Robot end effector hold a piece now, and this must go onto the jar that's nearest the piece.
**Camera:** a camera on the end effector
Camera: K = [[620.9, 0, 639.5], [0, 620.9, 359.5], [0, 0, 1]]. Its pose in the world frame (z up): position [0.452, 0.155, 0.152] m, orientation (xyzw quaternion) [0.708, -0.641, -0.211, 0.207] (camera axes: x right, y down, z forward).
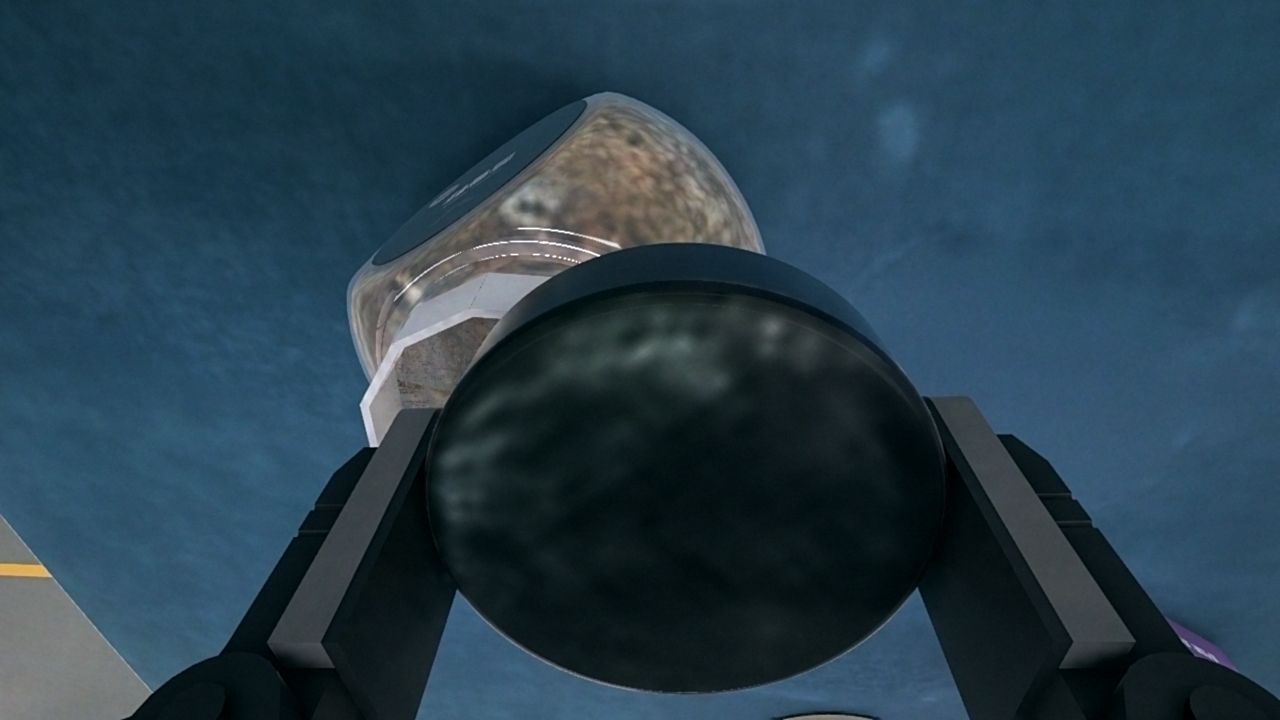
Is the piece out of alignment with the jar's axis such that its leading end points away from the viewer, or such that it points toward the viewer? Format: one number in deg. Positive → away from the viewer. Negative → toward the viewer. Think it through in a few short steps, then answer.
Leading end at (678, 457)
10 mm back along its center line: (679, 504)
If it were straight, that would be at (680, 511)
The difference has a component of 6.7 px toward the viewer
At about 5.48 px/mm, that's 6.7 / 5.48 = 1.2 mm
Its rear end leans asin(1.2 / 10) = 7° that way, so its leading end points away from the viewer
So: 7

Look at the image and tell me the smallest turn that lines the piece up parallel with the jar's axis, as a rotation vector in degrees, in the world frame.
[1, -7, 0]

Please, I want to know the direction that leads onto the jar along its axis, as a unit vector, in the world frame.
[0.00, 0.00, -1.00]

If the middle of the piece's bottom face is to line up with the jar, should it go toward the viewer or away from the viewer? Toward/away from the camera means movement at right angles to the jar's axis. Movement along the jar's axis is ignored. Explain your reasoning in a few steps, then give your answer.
Leading end at (678, 457), jar at (525, 448)
Gap along the axis ≈ 14.5 mm
Pushed straight on, it lands at (677, 395)
Its miss has a component of 72.1 px toward the viewer
Scale that way ≈ 4.56 px/mm
Offset = 72.1 / 4.56 = 15.8 mm
So: away

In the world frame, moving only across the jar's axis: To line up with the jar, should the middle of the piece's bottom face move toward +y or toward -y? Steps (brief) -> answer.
Move to the right ≈ -23.9 mm, along [-0.05, -1.00, 0.00]
Move away from the viewer ≈ 15.8 mm, along [-1.00, 0.05, 0.00]
y: -23.9 × -1.0 + 15.8 × 0.05 = 24.7 mm
So: +y

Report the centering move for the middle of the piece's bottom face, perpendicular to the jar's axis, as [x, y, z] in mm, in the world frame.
[-14.5, 24.6, 0.0]

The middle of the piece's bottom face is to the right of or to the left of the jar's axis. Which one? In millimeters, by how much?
right, 23.9 mm

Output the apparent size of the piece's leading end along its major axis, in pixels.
450 px

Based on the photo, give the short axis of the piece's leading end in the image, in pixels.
370 px

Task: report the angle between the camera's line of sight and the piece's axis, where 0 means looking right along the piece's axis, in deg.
36 deg
